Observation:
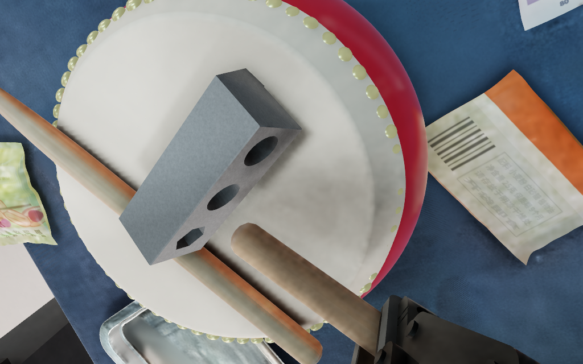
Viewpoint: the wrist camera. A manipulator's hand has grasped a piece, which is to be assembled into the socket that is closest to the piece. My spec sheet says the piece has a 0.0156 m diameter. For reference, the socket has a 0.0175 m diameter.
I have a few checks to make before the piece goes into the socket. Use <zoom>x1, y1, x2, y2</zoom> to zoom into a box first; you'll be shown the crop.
<zoom>180, 160, 380, 360</zoom>
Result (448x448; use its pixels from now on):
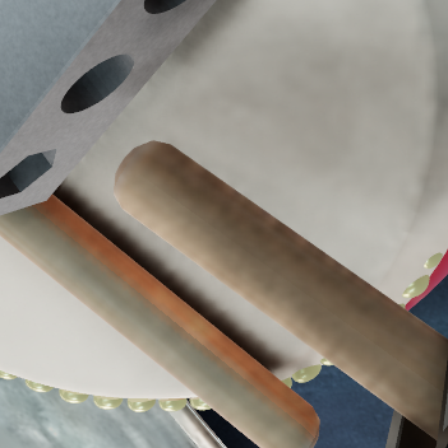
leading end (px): [127, 162]
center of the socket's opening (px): [98, 84]
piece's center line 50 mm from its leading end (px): [340, 315]
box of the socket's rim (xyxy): [60, 54, 134, 113]
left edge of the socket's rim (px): [62, 111]
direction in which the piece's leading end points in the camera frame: [-0.81, -0.53, 0.23]
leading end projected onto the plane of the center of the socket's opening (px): [82, 103]
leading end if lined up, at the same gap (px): [144, 143]
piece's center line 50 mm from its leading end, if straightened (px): [289, 373]

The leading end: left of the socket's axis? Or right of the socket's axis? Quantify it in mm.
left, 4.9 mm

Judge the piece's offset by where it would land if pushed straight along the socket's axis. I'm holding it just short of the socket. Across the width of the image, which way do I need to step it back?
To the right.

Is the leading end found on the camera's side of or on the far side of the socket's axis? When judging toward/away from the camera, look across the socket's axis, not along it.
far side

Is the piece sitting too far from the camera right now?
Yes

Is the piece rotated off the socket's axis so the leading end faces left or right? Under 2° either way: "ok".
left
